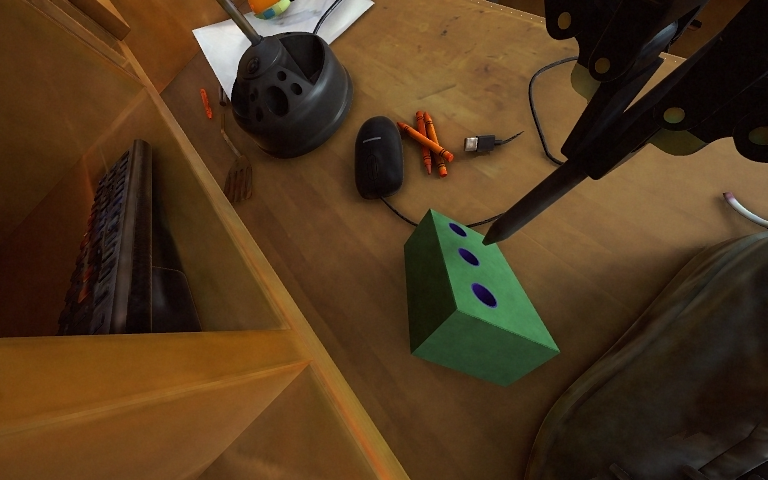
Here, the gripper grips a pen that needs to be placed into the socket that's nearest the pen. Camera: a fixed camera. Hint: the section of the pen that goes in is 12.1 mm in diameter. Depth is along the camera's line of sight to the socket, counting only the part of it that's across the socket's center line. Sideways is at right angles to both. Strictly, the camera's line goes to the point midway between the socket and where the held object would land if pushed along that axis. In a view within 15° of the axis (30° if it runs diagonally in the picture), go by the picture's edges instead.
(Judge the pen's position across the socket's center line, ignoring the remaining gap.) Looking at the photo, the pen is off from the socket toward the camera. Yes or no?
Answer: Yes

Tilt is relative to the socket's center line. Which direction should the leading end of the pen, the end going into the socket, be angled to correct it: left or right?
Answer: right
